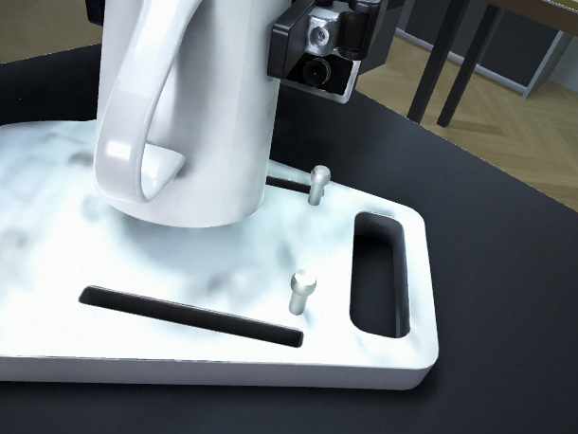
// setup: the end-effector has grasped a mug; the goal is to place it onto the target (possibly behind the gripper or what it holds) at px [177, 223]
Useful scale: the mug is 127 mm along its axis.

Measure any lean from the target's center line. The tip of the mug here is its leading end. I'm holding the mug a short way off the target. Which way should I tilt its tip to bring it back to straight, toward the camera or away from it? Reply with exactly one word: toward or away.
away
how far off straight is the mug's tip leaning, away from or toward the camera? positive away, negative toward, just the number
-12°
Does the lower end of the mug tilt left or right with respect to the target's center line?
left
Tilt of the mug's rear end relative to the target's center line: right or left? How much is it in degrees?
right, 5 degrees
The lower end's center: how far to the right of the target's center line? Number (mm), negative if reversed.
+2.3
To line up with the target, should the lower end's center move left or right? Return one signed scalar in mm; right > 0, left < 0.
-2.3
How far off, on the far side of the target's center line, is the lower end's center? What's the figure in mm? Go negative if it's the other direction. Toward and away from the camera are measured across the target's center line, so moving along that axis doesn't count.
+7.9
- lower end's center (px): (182, 184)
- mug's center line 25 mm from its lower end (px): (187, 138)
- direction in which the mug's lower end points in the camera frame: [-0.23, 0.84, 0.50]
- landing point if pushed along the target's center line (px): (182, 213)
